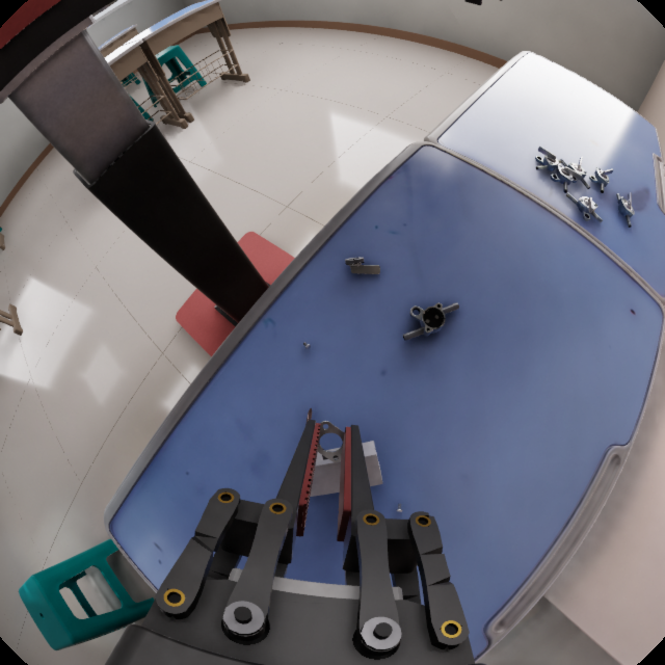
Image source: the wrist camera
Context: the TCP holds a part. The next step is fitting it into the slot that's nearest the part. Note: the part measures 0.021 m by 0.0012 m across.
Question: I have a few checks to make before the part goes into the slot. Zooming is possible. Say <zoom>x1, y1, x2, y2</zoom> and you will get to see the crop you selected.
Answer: <zoom>290, 380, 400, 490</zoom>
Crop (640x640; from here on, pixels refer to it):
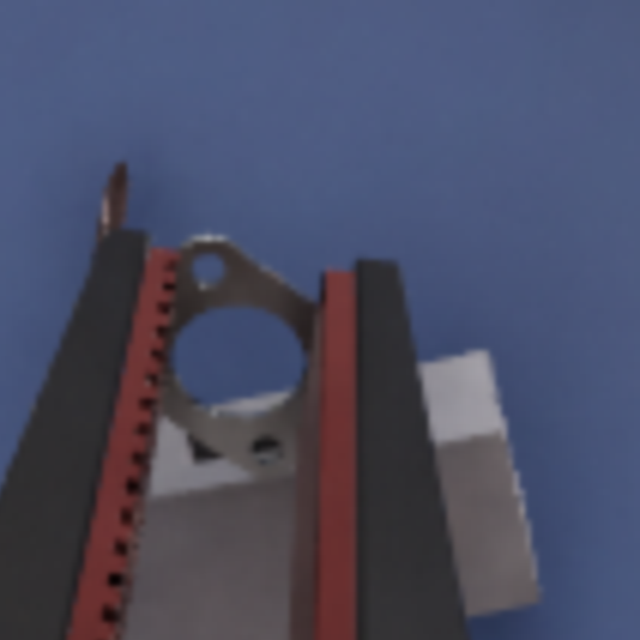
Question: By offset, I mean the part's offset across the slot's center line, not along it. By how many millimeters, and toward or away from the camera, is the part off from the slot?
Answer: 10.4 mm toward the camera.
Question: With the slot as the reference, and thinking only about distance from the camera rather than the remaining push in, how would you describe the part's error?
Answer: Closer to the camera than the target
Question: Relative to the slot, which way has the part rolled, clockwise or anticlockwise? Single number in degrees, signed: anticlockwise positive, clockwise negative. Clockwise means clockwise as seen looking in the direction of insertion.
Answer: -1.6
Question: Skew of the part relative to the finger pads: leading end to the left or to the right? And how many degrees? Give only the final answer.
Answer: 21.6° right
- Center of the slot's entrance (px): (295, 430)
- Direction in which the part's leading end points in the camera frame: [0.26, 0.95, 0.18]
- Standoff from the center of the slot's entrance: 1.9 mm
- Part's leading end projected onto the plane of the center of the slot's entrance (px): (279, 488)
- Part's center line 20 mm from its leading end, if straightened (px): (231, 321)
